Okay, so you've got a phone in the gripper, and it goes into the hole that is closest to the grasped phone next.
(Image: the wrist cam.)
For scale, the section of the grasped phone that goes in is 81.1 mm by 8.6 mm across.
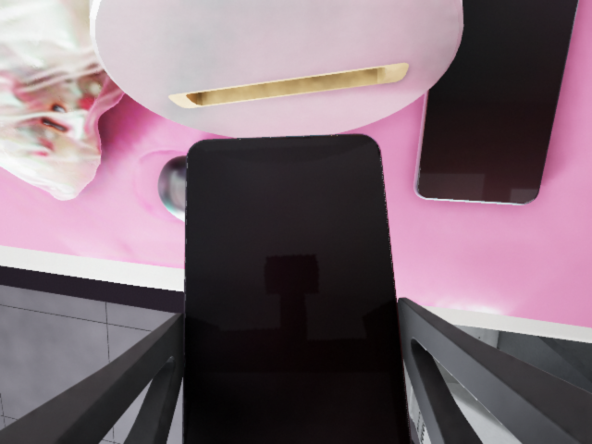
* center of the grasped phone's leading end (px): (284, 138)
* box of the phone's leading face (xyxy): [195, 131, 371, 145]
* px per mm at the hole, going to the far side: 1.2
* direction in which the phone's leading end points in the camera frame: [-0.05, -0.99, 0.16]
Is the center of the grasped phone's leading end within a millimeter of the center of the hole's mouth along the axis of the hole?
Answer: no
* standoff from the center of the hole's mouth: 0.0203 m
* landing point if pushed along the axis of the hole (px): (282, 92)
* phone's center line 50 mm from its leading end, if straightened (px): (289, 256)
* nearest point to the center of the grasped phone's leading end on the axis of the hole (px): (284, 136)
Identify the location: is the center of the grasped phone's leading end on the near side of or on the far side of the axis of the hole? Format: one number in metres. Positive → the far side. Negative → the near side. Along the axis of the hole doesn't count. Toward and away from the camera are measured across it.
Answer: +0.0030
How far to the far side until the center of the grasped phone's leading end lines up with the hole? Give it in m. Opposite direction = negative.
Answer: -0.0030
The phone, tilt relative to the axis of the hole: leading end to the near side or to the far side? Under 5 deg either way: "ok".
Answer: far side
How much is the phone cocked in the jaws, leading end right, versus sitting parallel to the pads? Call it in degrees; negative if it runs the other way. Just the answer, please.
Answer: -1
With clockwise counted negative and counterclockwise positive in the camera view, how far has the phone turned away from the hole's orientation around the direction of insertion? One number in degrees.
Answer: -11°
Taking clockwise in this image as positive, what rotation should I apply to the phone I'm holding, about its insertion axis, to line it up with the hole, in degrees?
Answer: -11°
